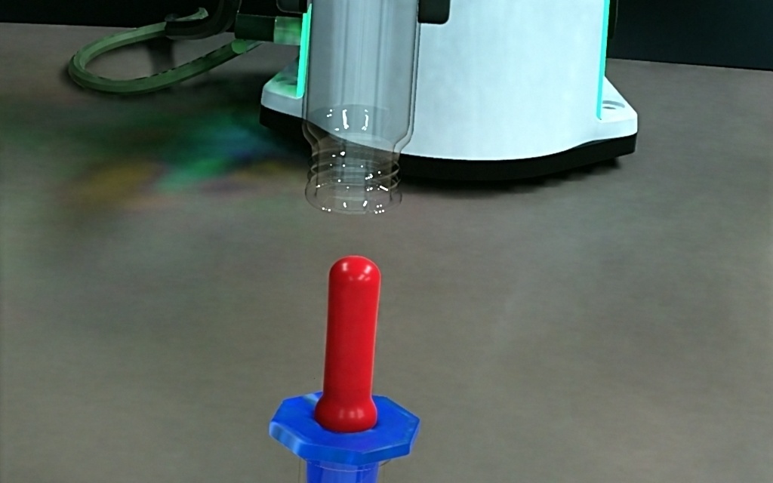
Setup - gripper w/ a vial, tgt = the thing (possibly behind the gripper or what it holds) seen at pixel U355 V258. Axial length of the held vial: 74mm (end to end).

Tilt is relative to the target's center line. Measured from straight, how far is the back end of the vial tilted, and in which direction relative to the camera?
3°, toward the camera

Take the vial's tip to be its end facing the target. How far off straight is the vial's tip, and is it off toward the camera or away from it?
3°, away from the camera

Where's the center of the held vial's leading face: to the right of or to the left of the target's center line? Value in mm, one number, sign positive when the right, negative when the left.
-1.6

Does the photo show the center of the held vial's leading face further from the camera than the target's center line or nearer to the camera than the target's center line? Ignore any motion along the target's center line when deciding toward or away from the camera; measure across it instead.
Nearer

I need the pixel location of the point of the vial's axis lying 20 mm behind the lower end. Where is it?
(357,122)

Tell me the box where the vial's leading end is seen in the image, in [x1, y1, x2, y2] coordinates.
[304, 182, 401, 219]

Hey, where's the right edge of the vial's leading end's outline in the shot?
(401,203)

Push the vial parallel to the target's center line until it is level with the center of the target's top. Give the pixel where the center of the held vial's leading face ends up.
(349,262)

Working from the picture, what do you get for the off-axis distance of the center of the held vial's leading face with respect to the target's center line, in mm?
3.3
